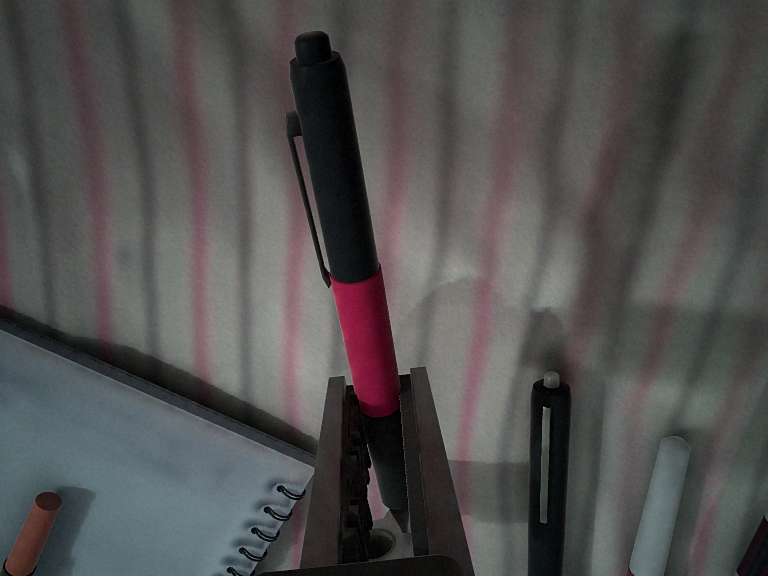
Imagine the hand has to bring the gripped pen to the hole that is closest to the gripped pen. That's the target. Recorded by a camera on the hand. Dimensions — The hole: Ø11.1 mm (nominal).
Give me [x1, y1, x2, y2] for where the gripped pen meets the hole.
[340, 406, 510, 576]
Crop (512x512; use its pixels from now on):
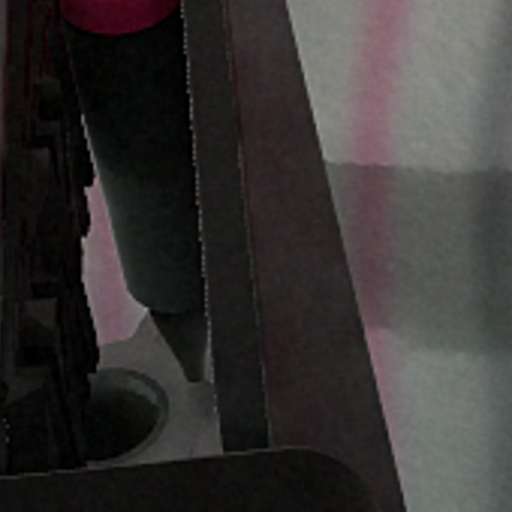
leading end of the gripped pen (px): [194, 373]
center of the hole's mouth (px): [100, 417]
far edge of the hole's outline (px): [93, 377]
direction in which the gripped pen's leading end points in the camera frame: [0.13, 0.80, 0.58]
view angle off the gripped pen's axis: 34°
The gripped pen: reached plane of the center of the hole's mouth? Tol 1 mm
yes
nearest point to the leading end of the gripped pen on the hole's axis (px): [99, 411]
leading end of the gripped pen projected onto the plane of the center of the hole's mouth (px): [195, 378]
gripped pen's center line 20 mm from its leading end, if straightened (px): [159, 199]
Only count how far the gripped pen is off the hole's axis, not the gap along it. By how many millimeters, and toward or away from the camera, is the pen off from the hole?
2 mm away from the camera.
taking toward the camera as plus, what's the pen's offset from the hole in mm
-2 mm
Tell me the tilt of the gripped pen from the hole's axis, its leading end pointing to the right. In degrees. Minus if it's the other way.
0
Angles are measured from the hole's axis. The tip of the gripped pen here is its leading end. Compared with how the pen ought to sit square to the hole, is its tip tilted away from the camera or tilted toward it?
Away from the camera
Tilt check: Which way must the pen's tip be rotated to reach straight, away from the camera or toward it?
The tip must be rotated 16° toward the camera.
